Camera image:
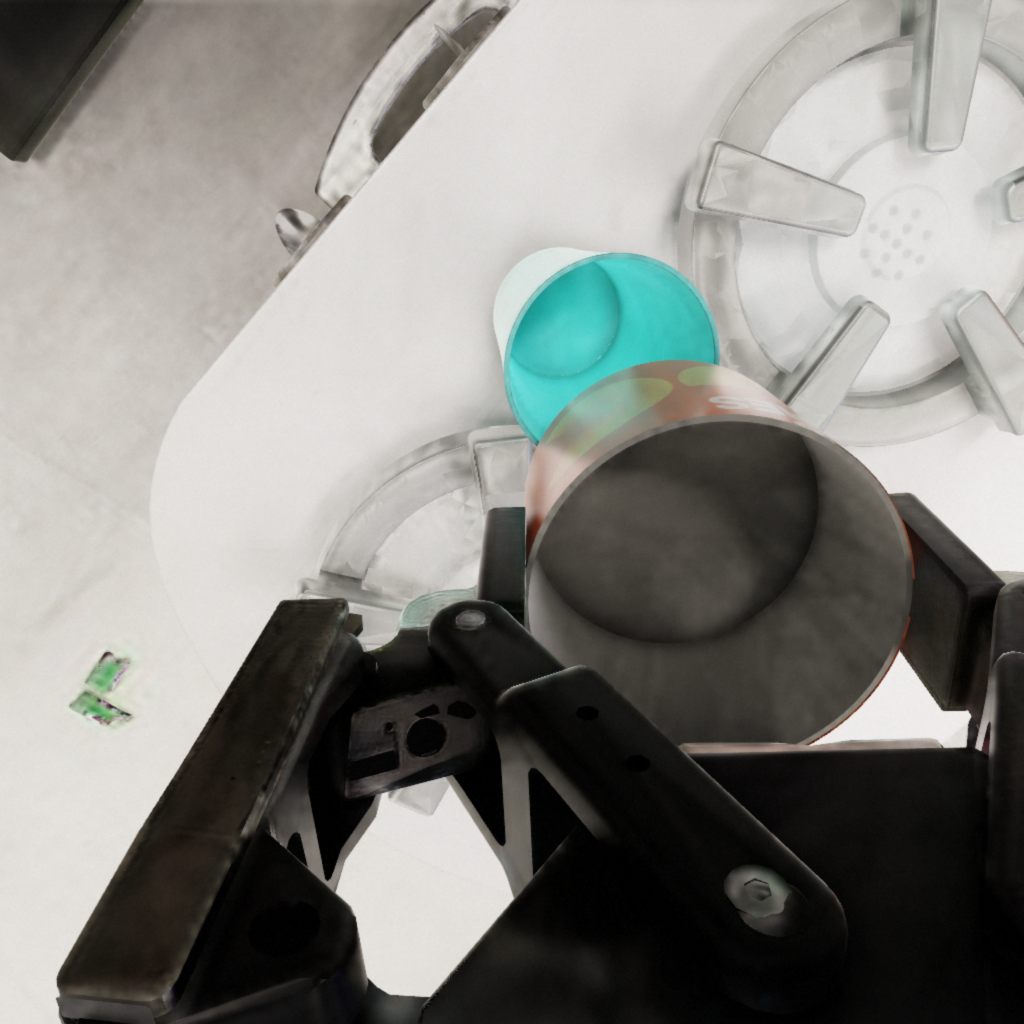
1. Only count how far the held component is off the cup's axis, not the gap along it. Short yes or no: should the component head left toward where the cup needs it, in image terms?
Yes

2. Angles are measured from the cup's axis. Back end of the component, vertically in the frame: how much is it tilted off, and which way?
4°, up

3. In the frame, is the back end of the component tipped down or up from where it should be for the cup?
up

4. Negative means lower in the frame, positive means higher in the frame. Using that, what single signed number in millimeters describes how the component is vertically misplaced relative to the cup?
-29.5 mm

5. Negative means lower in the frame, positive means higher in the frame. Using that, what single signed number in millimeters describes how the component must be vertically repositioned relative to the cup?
+29.5 mm

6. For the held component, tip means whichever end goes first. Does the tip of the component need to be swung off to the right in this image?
No.

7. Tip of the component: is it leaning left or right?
Right.
